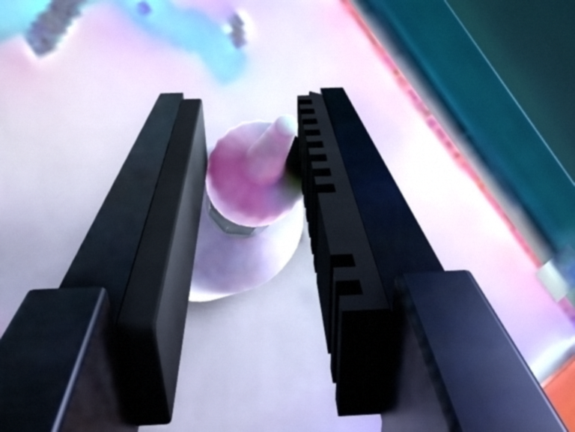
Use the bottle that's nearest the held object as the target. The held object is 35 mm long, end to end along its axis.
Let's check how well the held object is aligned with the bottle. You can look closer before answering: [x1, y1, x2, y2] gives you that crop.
[140, 50, 360, 270]
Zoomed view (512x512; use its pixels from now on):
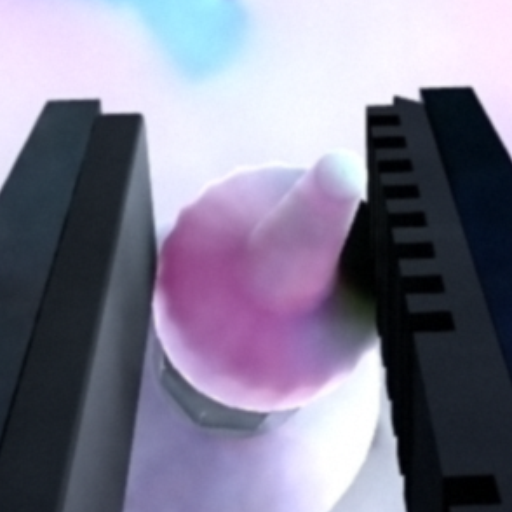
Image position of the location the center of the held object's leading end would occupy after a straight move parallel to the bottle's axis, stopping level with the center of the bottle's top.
(246, 334)
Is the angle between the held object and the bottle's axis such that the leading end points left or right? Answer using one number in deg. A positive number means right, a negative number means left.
1
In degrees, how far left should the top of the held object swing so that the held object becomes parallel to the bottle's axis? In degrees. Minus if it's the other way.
-1
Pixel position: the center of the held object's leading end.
(261, 303)
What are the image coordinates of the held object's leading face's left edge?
(148, 298)
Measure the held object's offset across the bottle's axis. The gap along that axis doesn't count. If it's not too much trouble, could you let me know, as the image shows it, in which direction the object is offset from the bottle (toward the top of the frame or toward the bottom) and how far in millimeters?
Toward the top of the frame, 0.9 mm
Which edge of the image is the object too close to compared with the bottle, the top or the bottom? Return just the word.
top
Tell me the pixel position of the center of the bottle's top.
(238, 344)
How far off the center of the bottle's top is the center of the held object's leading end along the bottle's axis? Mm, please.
Can't tell exactly from nearly end-on: roughly 7 to 20 mm. A look from the side would settle it.
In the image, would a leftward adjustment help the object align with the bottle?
Yes
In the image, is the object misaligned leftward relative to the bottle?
No
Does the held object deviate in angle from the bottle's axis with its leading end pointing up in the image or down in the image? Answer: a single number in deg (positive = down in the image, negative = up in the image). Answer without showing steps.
-3
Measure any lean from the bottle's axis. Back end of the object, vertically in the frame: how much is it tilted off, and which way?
3°, down
